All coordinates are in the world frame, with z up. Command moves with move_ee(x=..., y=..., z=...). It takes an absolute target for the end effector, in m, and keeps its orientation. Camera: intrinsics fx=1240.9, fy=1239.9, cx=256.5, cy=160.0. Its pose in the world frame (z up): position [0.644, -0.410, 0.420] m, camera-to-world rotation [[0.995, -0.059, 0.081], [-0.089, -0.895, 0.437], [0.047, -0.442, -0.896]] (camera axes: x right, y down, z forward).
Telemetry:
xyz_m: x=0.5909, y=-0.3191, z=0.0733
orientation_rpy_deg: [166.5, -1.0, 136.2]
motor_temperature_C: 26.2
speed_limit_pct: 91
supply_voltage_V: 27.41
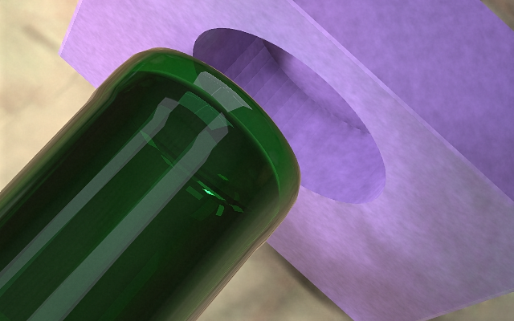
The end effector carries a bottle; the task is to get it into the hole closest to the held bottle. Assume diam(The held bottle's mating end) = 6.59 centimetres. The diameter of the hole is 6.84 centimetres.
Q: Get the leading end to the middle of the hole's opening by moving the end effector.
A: move_ee(x=0.6081, y=-0.3277, z=0.0878)
